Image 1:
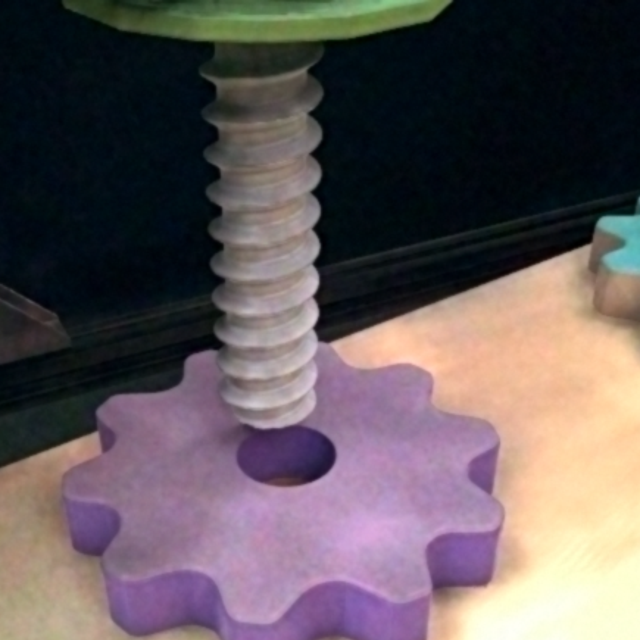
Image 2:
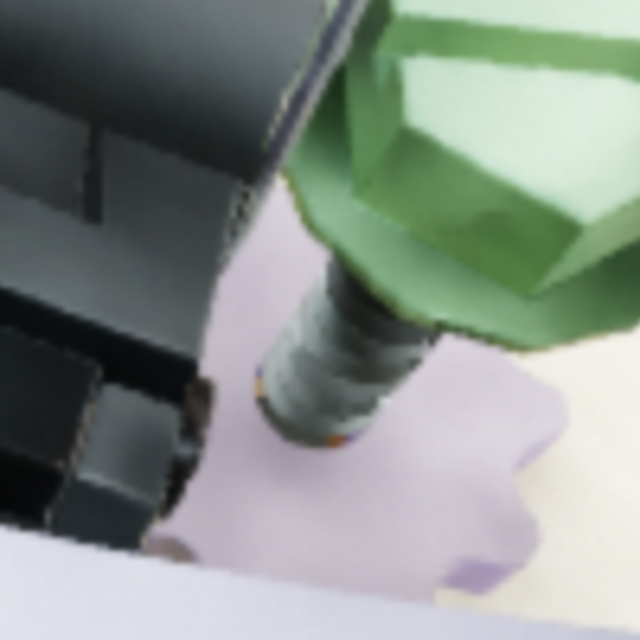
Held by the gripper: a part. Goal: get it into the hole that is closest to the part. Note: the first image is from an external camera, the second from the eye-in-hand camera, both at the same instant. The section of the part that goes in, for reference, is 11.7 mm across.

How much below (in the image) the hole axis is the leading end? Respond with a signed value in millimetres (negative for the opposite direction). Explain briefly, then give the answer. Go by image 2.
Leading end at (313, 385), hole at (315, 392)
Gap along the axis ≈ 5.8 mm
Pushed straight in, it lands at (295, 408)
Its miss has a component of 18.9 px down in the image
Scale that way ≈ 9.31 px/mm
Offset = 18.9 / 9.31 = 2.0 mm
=> 2.0

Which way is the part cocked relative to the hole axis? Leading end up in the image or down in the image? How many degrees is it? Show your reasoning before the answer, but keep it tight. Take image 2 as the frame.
Leading end at (313, 385)
50 mm back along its center line: (510, 109)
If it were straight, that would be at (512, 118)
The difference has a component of 8.4 px up in the image
At about 11.51 px/mm, that's 8.4 / 11.51 = 0.7 mm
Its tail end leans asin(0.7 / 50) = 1° that way, so its leading end points down in the image
=> Down, 1°

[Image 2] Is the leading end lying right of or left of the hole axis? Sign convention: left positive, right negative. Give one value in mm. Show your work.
Leading end at (313, 385), hole at (315, 392)
Gap along the axis ≈ 5.8 mm
Pushed straight in, it lands at (295, 408)
Its miss has a component of 19.9 px left
Scale that way ≈ 10.13 px/mm
Offset = 19.9 / 10.13 = 2.0 mm
=> 2.0
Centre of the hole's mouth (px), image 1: (286, 453)
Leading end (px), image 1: (271, 403)
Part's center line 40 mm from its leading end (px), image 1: (266, 55)
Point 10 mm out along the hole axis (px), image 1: (284, 385)
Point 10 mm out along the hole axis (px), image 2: (347, 351)
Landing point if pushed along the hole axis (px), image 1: (272, 442)

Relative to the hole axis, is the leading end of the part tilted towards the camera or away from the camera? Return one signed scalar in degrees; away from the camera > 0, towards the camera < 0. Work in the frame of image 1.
0

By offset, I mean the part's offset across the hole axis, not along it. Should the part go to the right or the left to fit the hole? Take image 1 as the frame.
It should go to the right.

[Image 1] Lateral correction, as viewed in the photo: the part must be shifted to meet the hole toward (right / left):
Right
